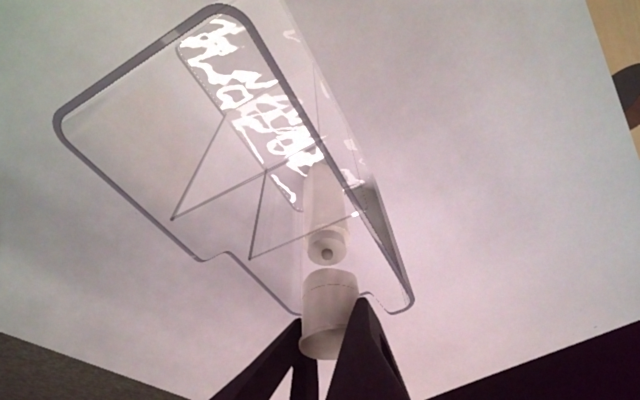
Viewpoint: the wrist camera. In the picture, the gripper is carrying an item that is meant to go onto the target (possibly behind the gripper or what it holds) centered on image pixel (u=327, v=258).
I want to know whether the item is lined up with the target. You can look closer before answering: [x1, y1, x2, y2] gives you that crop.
[260, 220, 420, 380]
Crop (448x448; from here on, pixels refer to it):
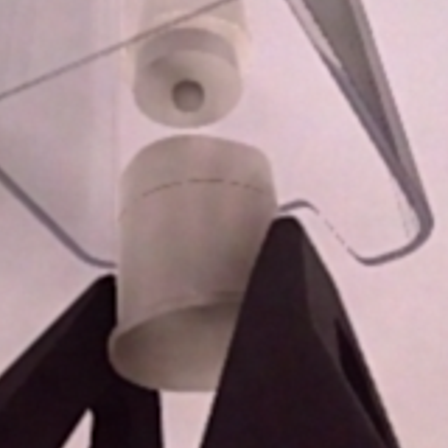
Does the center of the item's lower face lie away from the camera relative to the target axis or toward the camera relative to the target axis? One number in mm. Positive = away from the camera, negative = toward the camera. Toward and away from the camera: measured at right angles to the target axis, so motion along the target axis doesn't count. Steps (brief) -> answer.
Leading end at (193, 180), target at (189, 107)
Gap along the axis ≈ 17.8 mm
Pushed straight on, it lands at (187, 96)
Its miss has a component of 11.4 px toward the camera
Scale that way ≈ 4.12 px/mm
Offset = 11.4 / 4.12 = 2.8 mm
So: -2.8
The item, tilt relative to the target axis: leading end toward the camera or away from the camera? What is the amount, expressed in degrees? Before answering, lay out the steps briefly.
If it were straight, the item would be seen about 51° from end-on
It's seen about 57° from end-on
Its rear end leans 57 - 51 = 6° away from the camera, so its leading end points toward the camera
So: toward, 6 deg
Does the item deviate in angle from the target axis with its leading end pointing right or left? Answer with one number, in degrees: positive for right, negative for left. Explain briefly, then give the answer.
Leading end at (193, 180)
20 mm back along its center line: (206, 306)
If it were straight, that would be at (203, 298)
The difference has a component of 2.3 px right
At about 7.34 px/mm, that's 2.3 / 7.34 = 0.3 mm
Its rear end leans asin(0.3 / 20) = 1° that way, so its leading end points left
So: -1
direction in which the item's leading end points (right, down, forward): [-0.06, -0.67, 0.74]
